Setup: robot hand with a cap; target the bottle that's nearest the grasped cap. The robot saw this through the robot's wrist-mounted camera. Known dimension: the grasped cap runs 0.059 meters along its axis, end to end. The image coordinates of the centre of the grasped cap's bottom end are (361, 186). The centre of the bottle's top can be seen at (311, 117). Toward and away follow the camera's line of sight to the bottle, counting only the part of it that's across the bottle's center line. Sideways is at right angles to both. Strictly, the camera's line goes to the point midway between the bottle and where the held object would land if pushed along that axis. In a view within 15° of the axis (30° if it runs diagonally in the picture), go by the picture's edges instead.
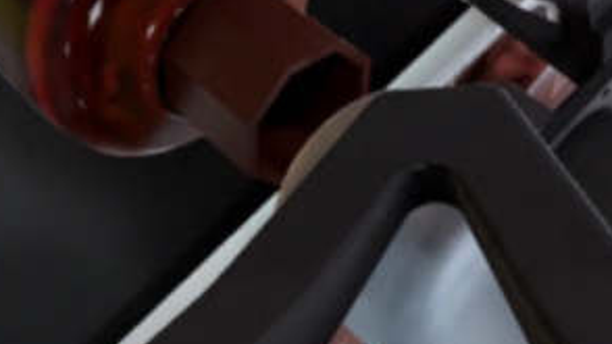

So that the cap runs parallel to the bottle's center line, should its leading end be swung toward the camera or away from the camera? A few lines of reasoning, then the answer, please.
Leading end at (361, 186)
20 mm back along its center line: (475, 280)
If it were straight, that would be at (484, 287)
The difference has a component of 9.4 px toward the camera
At about 2.99 px/mm, that's 9.4 / 2.99 = 3.1 mm
Its back end leans asin(3.1 / 20) = 9° that way, so its leading end points away from the camera
Final answer: toward
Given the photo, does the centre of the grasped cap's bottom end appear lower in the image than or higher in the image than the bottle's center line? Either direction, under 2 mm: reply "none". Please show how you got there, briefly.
Leading end at (361, 186), bottle at (311, 117)
Gap along the axis ≈ 11.0 mm
Pushed straight on, it lands at (304, 139)
Its miss has a component of 21.4 px down in the image
Scale that way ≈ 7.6 px/mm
Offset = 21.4 / 7.6 = 2.8 mm
Final answer: lower
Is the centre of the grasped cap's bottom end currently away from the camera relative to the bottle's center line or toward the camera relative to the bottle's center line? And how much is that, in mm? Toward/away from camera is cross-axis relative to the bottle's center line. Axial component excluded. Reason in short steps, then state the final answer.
Leading end at (361, 186), bottle at (311, 117)
Gap along the axis ≈ 11.0 mm
Pushed straight on, it lands at (304, 139)
Its miss has a component of 9.0 px away from the camera
Scale that way ≈ 4.08 px/mm
Offset = 9.0 / 4.08 = 2.2 mm
Final answer: away, 2.2 mm
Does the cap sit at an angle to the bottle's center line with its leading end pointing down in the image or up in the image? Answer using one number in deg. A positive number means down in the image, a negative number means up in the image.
0
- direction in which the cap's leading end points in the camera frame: [-0.57, -0.42, 0.71]
